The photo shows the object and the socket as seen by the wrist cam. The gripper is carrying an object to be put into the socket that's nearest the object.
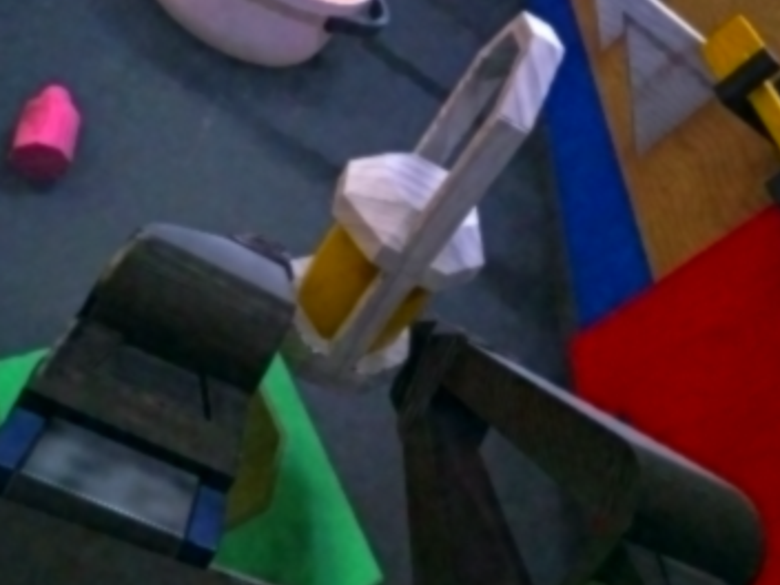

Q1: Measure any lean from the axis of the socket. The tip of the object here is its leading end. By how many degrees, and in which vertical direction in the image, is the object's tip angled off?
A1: 10° down

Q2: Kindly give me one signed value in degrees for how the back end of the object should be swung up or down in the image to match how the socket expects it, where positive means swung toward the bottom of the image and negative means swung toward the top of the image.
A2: +10°

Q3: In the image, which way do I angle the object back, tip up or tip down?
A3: Tip up

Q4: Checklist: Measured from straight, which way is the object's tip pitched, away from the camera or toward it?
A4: The tip is pitched 5° toward the camera.

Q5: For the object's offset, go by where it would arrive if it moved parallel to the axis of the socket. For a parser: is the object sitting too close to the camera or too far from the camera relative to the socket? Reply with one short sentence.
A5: It is too far from the camera.

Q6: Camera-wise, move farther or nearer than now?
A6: Nearer
